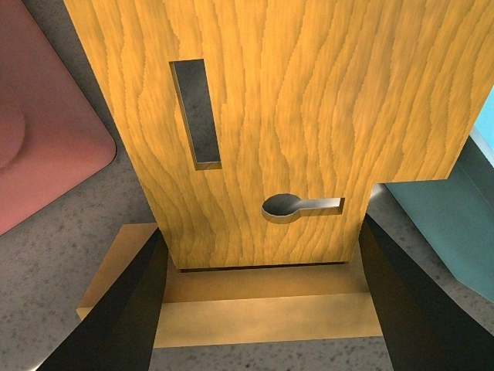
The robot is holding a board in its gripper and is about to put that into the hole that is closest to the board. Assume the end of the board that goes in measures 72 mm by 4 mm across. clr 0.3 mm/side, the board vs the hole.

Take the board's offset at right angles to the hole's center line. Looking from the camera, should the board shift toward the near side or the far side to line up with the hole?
Far side
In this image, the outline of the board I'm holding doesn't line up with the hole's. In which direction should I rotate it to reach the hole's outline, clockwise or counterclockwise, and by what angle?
Counterclockwise, 2°.
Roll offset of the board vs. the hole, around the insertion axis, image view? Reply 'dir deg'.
cw 2
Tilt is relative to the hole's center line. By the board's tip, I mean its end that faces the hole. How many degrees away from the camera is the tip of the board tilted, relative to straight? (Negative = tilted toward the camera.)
10°
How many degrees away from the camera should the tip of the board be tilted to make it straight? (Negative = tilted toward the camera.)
-10°
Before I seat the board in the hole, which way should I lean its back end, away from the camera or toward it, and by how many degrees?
Away from the camera, by 10 degrees.
